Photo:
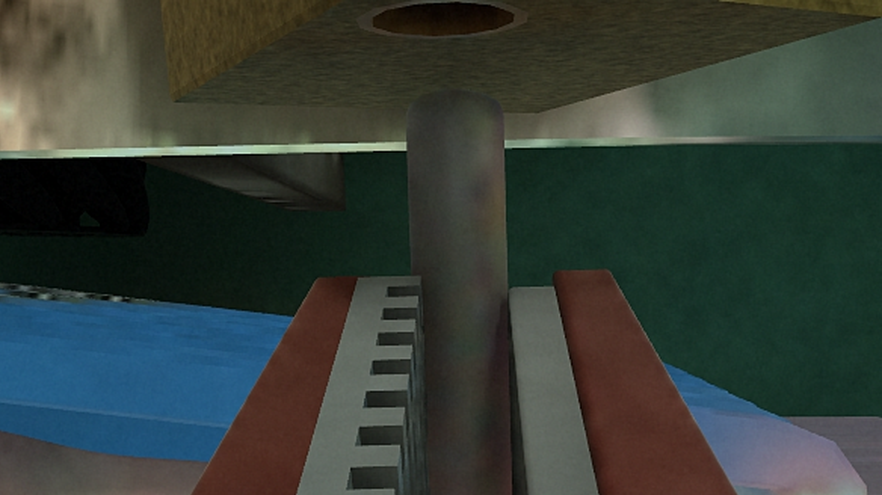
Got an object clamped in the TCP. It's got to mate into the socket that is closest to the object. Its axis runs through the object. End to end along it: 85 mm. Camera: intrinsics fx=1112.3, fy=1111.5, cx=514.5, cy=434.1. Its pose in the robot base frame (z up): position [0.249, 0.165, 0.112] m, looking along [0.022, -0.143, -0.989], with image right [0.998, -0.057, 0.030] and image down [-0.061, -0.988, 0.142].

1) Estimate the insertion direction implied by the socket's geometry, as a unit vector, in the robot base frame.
[0.00, 1.00, 0.00]
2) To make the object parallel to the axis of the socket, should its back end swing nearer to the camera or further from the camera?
Nearer
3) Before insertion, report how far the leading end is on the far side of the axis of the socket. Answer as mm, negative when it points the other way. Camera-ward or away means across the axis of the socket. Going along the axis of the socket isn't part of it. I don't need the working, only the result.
4
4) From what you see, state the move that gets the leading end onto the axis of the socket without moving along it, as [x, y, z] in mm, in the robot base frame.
[-0.3, 0.0, 3.6]
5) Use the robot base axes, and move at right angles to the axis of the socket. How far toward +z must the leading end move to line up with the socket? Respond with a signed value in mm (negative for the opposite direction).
4
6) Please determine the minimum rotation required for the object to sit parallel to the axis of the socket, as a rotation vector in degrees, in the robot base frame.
[-5, 0, 1]
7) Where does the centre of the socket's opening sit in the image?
(443, 20)
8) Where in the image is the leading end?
(453, 89)
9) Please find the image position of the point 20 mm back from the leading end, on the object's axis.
(470, 396)
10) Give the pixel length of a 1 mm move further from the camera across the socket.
3.8
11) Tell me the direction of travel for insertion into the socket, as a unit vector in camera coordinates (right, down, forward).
[-0.06, -0.99, -0.14]
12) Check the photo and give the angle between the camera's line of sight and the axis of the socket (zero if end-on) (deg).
78°
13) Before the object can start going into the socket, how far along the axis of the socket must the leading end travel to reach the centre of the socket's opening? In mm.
3 mm
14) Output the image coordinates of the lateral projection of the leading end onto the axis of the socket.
(447, 79)
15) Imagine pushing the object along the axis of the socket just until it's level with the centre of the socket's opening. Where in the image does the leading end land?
(449, 33)
